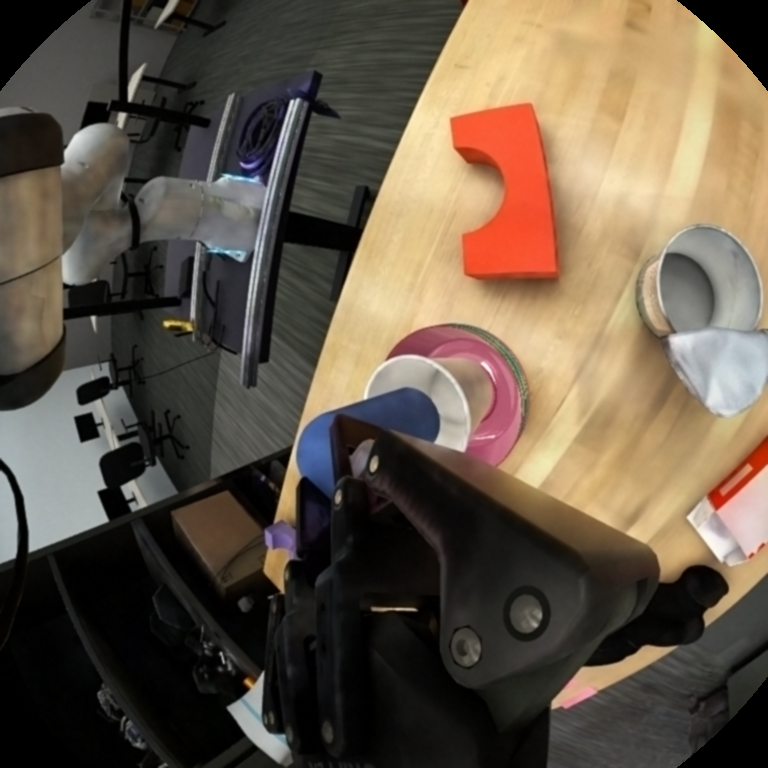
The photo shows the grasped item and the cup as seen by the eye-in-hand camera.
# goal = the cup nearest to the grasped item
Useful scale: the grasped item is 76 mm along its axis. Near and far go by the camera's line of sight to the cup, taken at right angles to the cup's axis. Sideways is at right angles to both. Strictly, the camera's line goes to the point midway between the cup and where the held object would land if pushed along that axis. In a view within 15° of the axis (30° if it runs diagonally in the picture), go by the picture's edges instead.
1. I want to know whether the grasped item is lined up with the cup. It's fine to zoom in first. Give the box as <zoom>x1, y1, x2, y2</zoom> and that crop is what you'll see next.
<zoom>340, 300, 550, 510</zoom>
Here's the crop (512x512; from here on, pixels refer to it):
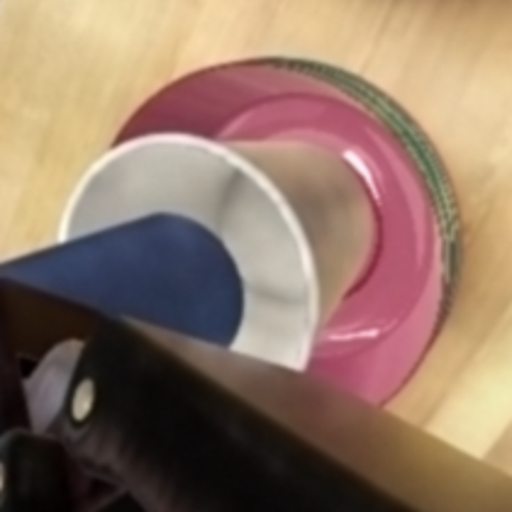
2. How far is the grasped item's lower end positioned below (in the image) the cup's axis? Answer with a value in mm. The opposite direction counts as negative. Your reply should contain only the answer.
0
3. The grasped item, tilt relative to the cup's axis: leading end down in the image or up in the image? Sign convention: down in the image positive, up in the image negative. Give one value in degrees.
0
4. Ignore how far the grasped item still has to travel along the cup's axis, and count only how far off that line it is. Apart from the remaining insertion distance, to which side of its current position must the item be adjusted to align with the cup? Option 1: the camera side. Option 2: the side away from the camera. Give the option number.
2
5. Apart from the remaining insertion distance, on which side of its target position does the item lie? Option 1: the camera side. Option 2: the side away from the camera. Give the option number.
1
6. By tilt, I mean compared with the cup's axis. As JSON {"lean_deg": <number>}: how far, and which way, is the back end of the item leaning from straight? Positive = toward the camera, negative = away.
{"lean_deg": 8}
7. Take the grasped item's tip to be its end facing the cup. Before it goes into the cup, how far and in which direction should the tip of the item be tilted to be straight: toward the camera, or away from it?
8° toward the camera
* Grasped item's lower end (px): (167, 294)
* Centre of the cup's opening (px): (175, 292)
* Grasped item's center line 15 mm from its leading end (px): (141, 308)
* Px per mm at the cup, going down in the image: 3.9
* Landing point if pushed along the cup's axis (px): (190, 281)
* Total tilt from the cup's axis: 8°
